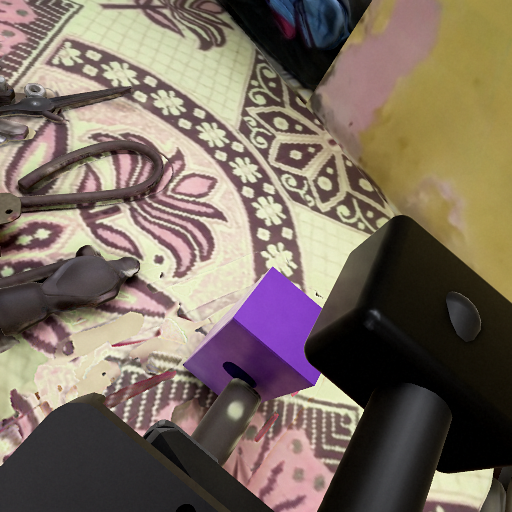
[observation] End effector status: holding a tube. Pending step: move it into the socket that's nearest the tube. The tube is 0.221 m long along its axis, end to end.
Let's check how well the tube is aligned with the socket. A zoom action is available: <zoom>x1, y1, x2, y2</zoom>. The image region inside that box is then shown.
<zoom>190, 330, 310, 450</zoom>
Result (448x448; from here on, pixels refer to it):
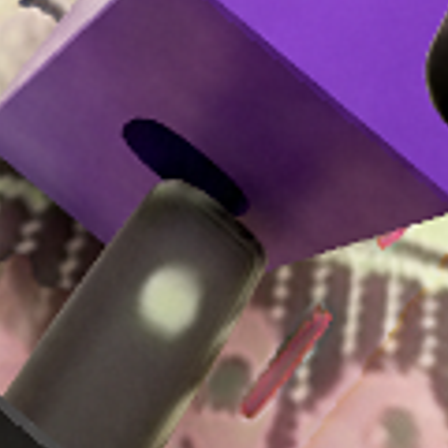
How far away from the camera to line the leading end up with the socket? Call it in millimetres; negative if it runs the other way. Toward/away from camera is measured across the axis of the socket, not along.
0
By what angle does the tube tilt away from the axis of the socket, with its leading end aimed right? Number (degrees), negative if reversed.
0
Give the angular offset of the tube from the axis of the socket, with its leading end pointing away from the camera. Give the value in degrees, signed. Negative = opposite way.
-1
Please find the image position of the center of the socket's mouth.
(184, 168)
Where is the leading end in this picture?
(213, 219)
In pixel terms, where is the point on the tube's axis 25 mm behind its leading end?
(106, 385)
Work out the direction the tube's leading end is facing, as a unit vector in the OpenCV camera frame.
[0.53, -0.62, 0.58]
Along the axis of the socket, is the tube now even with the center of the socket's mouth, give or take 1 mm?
no
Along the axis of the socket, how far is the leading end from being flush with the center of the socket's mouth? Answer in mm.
3 mm
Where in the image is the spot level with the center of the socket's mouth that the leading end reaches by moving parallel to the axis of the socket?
(225, 199)
